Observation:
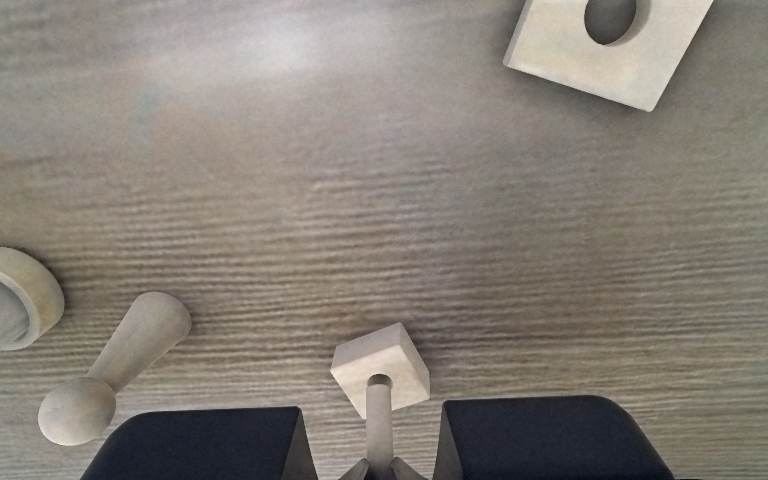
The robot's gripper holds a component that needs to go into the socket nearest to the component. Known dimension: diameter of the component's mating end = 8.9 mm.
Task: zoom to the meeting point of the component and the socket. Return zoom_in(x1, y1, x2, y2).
zoom_in(260, 250, 490, 480)
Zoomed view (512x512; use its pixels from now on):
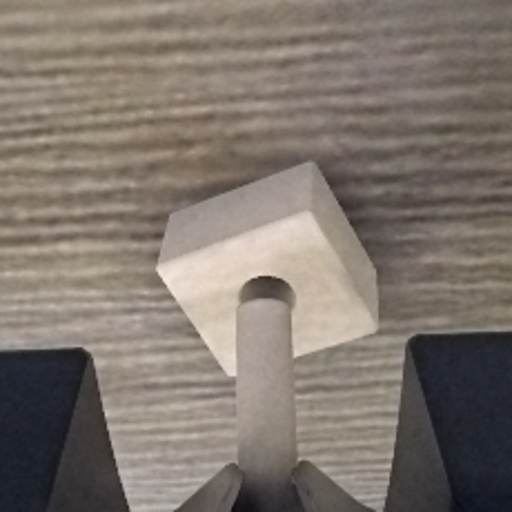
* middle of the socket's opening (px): (267, 299)
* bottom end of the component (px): (263, 307)
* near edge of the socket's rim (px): (269, 277)
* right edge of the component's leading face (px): (290, 306)
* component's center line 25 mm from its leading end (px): (266, 479)
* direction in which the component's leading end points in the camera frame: [-0.03, -0.79, 0.62]
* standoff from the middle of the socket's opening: 12 mm
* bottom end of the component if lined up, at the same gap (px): (262, 350)
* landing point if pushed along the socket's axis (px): (268, 257)
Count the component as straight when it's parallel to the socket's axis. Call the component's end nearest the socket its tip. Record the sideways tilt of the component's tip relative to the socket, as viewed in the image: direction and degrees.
Left, 7°
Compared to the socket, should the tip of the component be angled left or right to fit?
Right.
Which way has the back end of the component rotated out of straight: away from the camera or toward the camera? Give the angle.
Away from the camera, 26°
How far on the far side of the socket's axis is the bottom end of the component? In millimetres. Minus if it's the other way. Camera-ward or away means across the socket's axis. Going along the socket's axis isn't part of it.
-9
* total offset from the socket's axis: 9 mm
